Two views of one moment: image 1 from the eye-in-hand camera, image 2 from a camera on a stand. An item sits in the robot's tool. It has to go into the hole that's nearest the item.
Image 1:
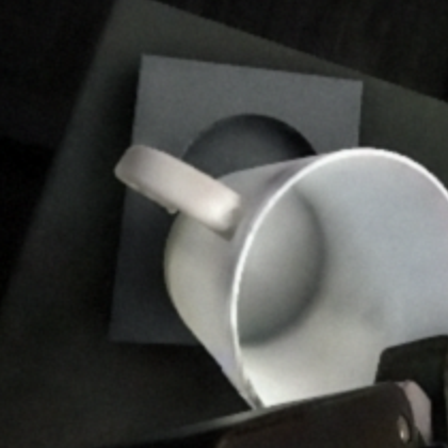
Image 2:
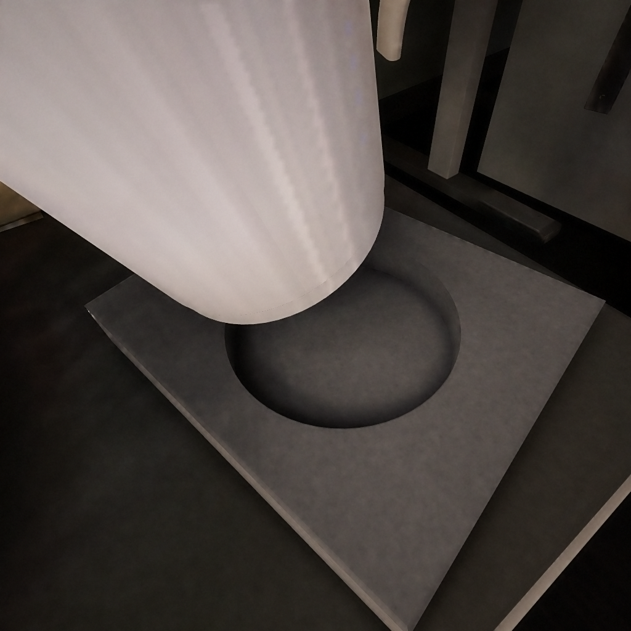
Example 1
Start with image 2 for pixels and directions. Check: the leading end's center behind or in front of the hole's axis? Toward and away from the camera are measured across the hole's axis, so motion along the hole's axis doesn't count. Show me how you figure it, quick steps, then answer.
Leading end at (267, 217), hole at (339, 315)
Gap along the axis ≈ 22.5 mm
Pushed straight in, it lands at (278, 276)
Its miss has a component of 46.6 px away from the viewer
Scale that way ≈ 2.43 px/mm
Offset = 46.6 / 2.43 = 19.2 mm
Answer: Behind
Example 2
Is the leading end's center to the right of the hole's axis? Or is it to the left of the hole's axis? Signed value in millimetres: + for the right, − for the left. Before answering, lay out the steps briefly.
Leading end at (267, 217), hole at (339, 315)
Gap along the axis ≈ 22.5 mm
Pushed straight in, it lands at (278, 276)
Its miss has a component of 55.0 px to the left
Scale that way ≈ 3.32 px/mm
Offset = 55.0 / 3.32 = 16.6 mm
Answer: -16.6
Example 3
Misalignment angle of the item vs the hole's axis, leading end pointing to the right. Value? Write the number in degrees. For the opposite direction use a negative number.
14
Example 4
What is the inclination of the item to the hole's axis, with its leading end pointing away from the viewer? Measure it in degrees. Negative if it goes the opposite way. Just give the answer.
12
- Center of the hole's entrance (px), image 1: (249, 191)
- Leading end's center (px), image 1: (246, 255)
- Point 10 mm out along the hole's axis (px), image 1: (251, 190)
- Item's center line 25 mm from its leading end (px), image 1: (273, 264)
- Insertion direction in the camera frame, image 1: [-0.16, 0.10, 0.98]
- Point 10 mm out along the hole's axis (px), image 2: (338, 291)
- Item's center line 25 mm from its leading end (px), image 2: (222, 143)
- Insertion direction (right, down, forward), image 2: [0.07, 0.64, 0.77]
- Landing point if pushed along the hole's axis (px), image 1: (242, 250)
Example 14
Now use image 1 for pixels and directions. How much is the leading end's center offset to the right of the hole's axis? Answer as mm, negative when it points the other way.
-2.7
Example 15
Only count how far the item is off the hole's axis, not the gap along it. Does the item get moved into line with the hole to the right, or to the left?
right
